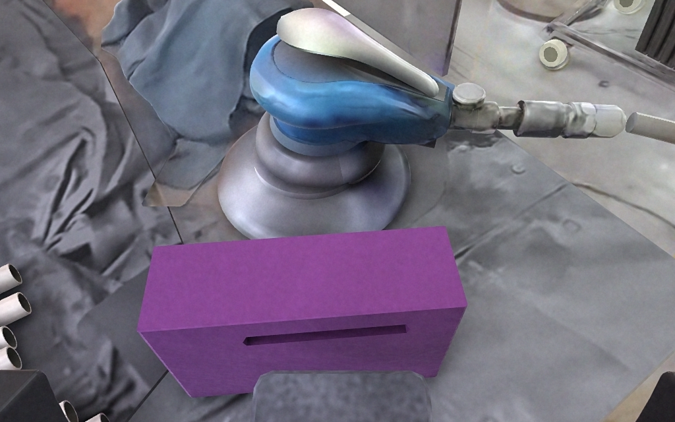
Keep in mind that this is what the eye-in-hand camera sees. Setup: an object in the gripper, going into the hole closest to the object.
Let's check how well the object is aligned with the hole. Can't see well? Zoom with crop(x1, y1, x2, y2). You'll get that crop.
crop(150, 42, 530, 422)
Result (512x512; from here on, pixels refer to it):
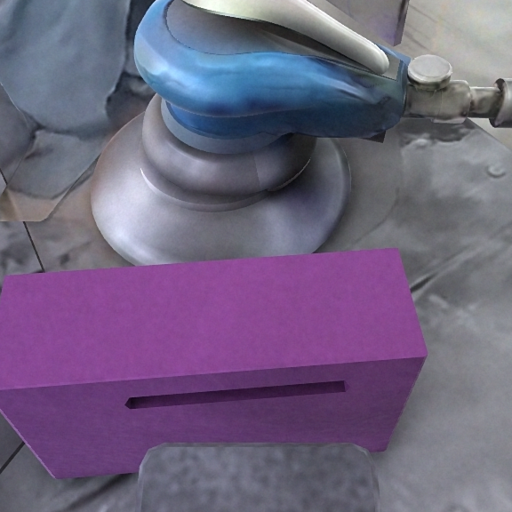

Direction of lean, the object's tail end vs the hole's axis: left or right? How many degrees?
left, 5°

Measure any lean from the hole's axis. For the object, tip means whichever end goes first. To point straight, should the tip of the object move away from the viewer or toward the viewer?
away

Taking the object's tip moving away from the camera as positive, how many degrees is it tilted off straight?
-3°
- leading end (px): (257,442)
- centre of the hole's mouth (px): (238,394)
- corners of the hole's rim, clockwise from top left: (121,398), (351,379), (348,391), (126,409)
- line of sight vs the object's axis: 73°
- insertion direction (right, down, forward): [-0.08, -0.77, 0.63]
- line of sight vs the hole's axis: 66°
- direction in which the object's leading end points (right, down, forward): [0.00, -0.81, 0.58]
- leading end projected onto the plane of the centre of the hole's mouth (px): (253,390)
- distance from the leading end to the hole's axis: 4.6 mm
